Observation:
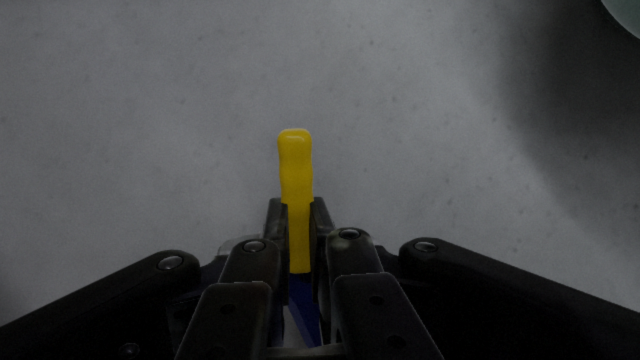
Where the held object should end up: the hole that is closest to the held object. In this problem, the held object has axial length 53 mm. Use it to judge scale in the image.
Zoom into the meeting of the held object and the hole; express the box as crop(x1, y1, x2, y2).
crop(200, 170, 370, 340)
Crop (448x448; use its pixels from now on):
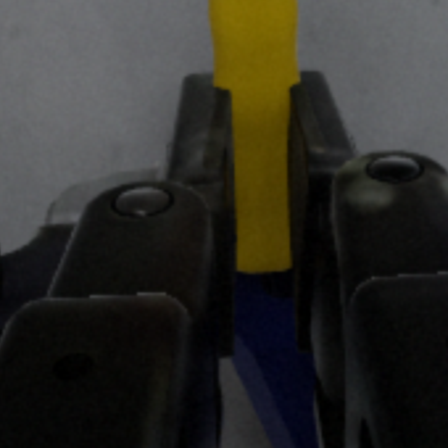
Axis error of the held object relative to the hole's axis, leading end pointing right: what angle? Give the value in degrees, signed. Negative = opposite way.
-17
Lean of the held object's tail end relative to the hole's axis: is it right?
yes
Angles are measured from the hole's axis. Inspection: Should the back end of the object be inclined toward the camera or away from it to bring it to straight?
The back end should be inclined 9° toward the camera.
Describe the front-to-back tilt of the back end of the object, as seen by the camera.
Leaning away from the camera
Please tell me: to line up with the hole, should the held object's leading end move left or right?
right
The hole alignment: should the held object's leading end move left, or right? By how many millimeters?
6.3 mm right
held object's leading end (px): [265, 258]
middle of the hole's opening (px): [310, 253]
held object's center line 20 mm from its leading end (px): [259, 131]
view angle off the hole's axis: 48°
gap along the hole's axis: 1.5 mm
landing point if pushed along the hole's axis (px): [268, 265]
